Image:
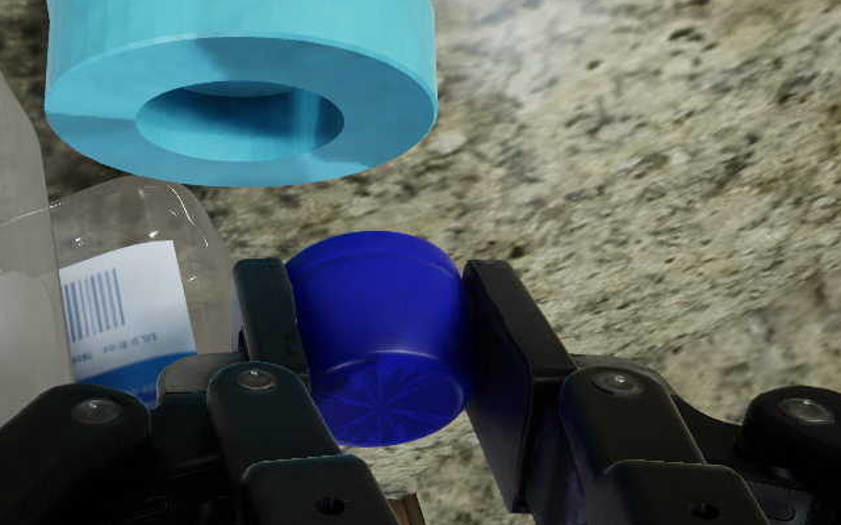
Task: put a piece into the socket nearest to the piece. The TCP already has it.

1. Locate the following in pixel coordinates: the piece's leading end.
(362, 287)
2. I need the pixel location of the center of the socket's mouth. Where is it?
(239, 124)
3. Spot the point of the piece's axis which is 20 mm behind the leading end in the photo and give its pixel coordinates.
(377, 393)
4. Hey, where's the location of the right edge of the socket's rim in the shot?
(344, 123)
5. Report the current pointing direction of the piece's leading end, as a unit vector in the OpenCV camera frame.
[-0.01, -0.77, 0.63]
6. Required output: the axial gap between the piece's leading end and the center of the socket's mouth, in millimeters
30.8 mm
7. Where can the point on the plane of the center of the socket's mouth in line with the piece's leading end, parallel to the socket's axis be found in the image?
(359, 109)
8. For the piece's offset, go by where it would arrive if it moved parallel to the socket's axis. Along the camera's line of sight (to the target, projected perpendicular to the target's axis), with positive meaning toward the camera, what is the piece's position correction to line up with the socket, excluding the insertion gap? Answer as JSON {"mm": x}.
{"mm": -5.8}
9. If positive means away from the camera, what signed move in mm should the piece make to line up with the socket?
+5.8 mm
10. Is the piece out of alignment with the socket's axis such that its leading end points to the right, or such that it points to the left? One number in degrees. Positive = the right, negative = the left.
-4
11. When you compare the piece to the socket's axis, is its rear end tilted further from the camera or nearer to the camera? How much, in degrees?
nearer, 24 degrees
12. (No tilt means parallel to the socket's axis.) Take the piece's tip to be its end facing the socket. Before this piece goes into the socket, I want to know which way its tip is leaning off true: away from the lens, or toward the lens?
Away from the lens
